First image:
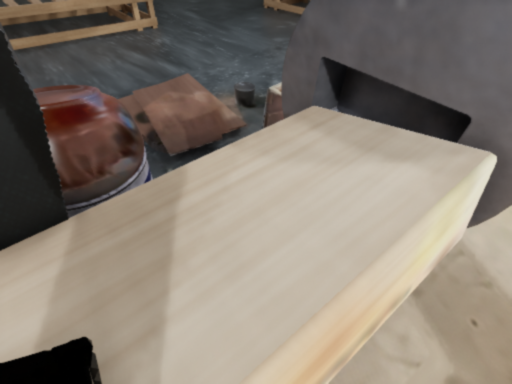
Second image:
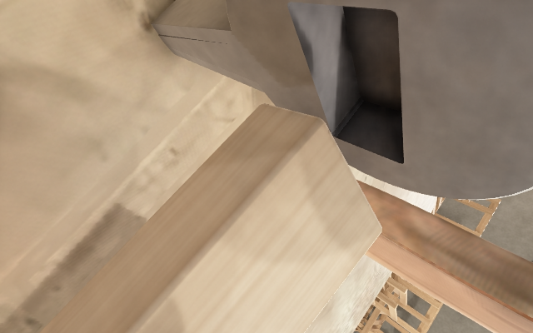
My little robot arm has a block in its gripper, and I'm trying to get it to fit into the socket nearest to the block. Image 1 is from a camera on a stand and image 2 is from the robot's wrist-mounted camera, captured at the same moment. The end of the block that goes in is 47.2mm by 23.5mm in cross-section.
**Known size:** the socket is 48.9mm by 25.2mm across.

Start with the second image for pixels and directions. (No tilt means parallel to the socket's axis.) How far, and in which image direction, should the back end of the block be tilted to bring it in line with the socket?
3° to the right

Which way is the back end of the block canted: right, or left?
It's canted left.
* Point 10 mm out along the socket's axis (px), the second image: (331, 124)
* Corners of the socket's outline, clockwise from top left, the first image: (321, 55), (474, 117), (423, 190), (308, 121)

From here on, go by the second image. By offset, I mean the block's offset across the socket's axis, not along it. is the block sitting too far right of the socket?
yes

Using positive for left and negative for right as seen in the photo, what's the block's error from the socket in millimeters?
-6.3 mm
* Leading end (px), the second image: (327, 169)

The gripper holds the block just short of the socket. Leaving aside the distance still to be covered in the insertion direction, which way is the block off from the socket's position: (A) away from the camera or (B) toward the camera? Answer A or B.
A

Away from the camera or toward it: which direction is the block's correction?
Toward the camera.
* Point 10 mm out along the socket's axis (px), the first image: (351, 130)
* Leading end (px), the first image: (379, 162)
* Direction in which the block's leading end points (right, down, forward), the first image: [0.79, -0.46, 0.41]
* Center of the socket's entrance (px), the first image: (370, 120)
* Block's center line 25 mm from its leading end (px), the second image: (268, 238)
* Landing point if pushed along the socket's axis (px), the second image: (358, 128)

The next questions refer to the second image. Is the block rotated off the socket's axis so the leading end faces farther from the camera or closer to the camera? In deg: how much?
1° closer
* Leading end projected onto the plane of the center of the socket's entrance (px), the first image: (408, 142)
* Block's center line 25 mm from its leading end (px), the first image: (314, 206)
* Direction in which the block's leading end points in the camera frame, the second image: [0.66, -0.73, 0.19]
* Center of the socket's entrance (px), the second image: (353, 95)

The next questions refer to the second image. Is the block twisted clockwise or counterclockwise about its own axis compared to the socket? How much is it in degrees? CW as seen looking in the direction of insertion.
13° counterclockwise
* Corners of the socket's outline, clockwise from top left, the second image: (285, 1), (397, 10), (404, 165), (332, 136)

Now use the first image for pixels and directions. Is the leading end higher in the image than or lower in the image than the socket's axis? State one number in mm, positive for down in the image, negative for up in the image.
12.1

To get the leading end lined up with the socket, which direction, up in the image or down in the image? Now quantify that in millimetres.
12.1 mm up

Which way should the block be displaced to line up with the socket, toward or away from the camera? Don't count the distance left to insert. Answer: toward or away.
away

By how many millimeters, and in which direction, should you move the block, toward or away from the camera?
6.8 mm away from the camera
